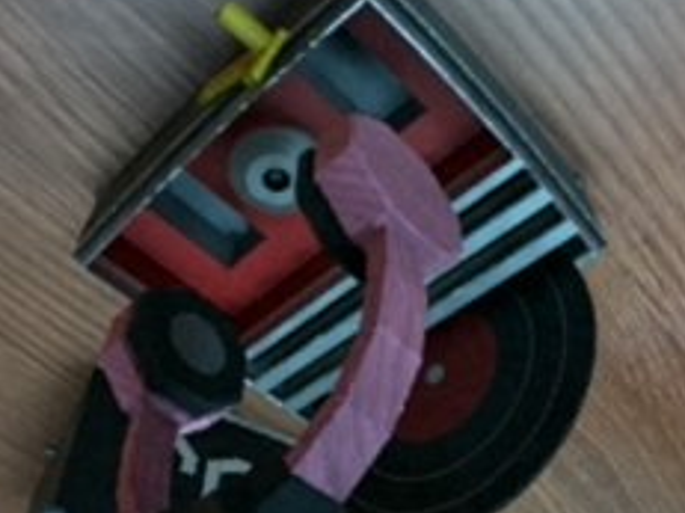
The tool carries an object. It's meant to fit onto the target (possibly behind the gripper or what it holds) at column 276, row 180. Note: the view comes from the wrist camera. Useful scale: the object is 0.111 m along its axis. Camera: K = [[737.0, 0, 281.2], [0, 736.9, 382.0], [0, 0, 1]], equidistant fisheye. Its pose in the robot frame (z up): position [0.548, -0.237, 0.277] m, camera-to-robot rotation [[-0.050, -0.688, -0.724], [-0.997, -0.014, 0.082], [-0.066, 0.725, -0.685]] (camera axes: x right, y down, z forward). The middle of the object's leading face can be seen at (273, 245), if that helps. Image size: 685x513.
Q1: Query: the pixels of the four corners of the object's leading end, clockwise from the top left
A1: (145, 313), (381, 117), (430, 166), (191, 346)

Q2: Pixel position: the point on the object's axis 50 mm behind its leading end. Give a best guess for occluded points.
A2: (258, 357)

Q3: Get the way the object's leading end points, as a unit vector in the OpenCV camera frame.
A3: [0.08, -0.73, 0.68]

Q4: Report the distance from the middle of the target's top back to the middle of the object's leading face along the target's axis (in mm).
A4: 46.3 mm

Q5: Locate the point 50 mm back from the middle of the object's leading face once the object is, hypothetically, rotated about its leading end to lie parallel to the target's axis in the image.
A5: (259, 356)

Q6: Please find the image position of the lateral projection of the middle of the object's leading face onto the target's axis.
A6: (266, 254)

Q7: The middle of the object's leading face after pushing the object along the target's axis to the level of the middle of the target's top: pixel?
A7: (283, 171)

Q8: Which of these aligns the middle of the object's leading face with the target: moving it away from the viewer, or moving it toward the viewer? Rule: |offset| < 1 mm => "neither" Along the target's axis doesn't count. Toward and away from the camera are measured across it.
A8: Away

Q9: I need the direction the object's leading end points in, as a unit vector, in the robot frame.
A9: [0.01, -0.01, -1.00]

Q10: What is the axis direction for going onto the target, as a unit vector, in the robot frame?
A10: [0.00, 0.00, -1.00]

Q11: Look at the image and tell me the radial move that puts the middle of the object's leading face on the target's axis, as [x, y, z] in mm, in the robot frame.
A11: [-3.8, 2.7, 0.0]
